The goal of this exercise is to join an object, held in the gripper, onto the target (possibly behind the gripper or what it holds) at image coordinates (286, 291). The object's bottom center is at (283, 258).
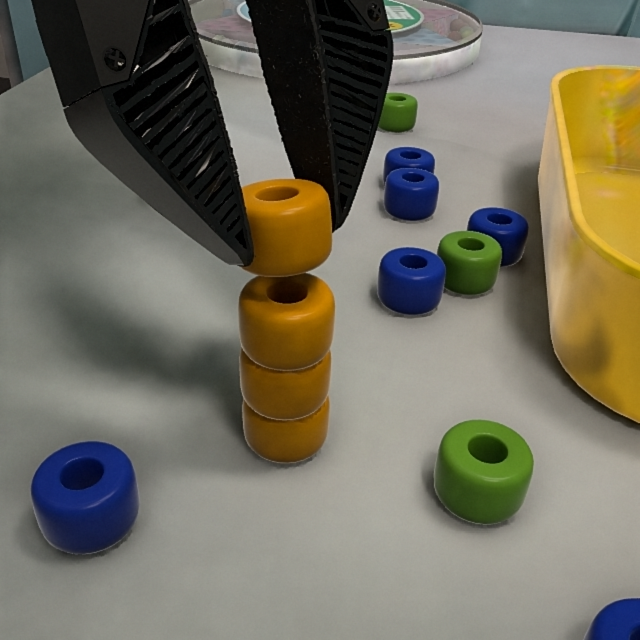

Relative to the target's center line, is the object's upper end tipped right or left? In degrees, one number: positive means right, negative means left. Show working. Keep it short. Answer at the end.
Bottom at (283, 258)
10 mm back along its center line: (280, 224)
If it were straight, that would be at (283, 226)
The difference has a component of 3.6 px left
At about 3.69 px/mm, that's 3.6 / 3.69 = 1.0 mm
Its upper end leans asin(1.0 / 10) = 6° that way, so its bottom points right
Answer: -6
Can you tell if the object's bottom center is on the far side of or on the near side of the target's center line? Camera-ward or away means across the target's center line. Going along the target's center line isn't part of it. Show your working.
Bottom at (283, 258), target at (286, 291)
Gap along the axis ≈ 9.8 mm
Pushed straight on, it lands at (283, 287)
Its miss has a component of 3.8 px to the far side
Scale that way ≈ 1.9 px/mm
Offset = 3.8 / 1.9 = 2.0 mm
Answer: far side
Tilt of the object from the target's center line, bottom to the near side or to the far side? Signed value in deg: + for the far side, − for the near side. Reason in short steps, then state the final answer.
Bottom at (283, 258)
10 mm back along its center line: (280, 224)
If it were straight, that would be at (283, 226)
The difference has a component of 1.7 px to the far side
At about 1.73 px/mm, that's 1.7 / 1.73 = 1.0 mm
Its upper end leans asin(1.0 / 10) = 6° that way, so its bottom points to the near side
Answer: -6
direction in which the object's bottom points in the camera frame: [0.07, 0.87, 0.50]
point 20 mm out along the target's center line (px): (287, 229)
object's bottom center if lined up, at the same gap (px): (287, 262)
